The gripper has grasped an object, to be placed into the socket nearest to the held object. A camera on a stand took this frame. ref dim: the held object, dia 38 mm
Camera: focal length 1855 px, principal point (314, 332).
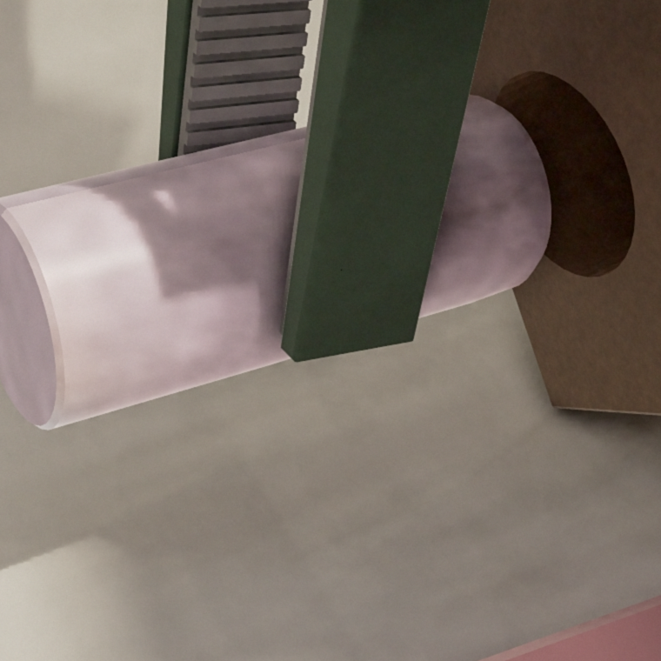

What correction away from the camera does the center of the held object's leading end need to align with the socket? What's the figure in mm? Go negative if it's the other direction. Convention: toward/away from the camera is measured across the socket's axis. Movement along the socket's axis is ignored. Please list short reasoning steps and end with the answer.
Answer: Leading end at (498, 189), socket at (559, 175)
Gap along the axis ≈ 5.1 mm
Pushed straight in, it lands at (520, 179)
Its miss has a component of 38.0 px away from the camera
Scale that way ≈ 3.08 px/mm
Offset = 38.0 / 3.08 = 12.3 mm
Final answer: -12.3
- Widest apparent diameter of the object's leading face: 186 px
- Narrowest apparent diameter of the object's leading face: 100 px
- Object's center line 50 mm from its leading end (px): (259, 252)
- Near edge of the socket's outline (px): (619, 148)
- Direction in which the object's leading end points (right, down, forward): [0.86, -0.25, 0.44]
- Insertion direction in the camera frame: [0.82, -0.38, 0.43]
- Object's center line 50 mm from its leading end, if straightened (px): (272, 290)
